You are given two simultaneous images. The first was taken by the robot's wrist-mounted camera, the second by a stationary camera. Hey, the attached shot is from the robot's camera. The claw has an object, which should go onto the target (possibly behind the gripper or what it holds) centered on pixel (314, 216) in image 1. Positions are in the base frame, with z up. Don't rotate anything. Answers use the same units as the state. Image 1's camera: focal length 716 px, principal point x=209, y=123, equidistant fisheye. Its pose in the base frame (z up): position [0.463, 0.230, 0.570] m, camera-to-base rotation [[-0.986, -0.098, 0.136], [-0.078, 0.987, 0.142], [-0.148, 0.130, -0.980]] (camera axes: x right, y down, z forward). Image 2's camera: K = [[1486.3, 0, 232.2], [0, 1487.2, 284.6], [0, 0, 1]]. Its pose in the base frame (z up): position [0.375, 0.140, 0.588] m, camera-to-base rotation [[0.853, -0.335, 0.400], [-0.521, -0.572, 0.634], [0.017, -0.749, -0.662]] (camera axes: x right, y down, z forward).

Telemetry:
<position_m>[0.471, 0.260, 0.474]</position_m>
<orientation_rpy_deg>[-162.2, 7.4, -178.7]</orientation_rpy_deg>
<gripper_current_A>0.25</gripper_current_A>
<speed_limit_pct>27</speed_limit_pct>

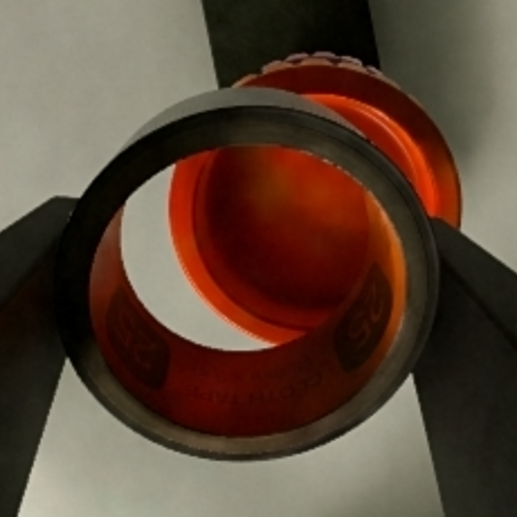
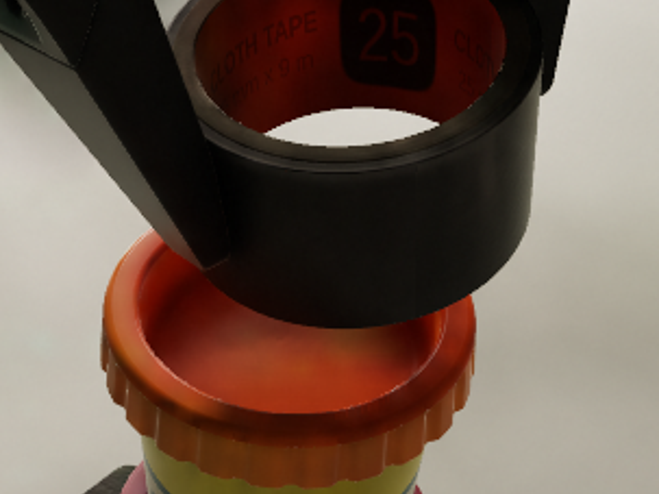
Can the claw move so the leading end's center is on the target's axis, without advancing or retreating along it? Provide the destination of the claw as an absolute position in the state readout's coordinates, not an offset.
[0.461, 0.259, 0.474]
